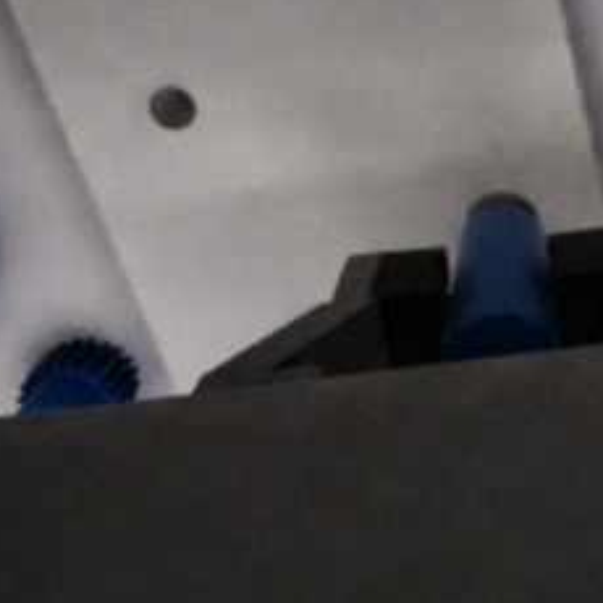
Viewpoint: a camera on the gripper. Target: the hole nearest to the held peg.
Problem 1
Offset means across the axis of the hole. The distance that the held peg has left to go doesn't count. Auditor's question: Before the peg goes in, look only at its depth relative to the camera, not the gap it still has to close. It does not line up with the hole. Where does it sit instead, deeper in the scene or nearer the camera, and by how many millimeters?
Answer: Nearer the camera, 10.0 mm
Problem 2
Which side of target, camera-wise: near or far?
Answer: Near.
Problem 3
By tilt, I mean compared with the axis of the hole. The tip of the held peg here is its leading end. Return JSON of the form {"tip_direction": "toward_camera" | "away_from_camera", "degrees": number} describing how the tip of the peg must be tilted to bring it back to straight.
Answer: {"tip_direction": "toward_camera", "degrees": 6.2}
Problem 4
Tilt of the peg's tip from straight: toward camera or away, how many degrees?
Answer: Away, 6.2°
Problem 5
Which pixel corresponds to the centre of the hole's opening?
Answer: [501, 228]
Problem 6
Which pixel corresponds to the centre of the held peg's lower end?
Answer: [502, 245]
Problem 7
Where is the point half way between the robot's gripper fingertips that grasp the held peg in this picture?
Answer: [500, 277]
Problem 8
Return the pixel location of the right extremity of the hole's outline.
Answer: [539, 226]
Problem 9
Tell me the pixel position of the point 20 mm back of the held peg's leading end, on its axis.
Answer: [502, 287]
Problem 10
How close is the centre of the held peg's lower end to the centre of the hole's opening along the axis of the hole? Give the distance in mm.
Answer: 29.9 mm
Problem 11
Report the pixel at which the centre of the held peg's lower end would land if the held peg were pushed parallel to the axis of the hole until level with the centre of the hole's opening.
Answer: [501, 186]
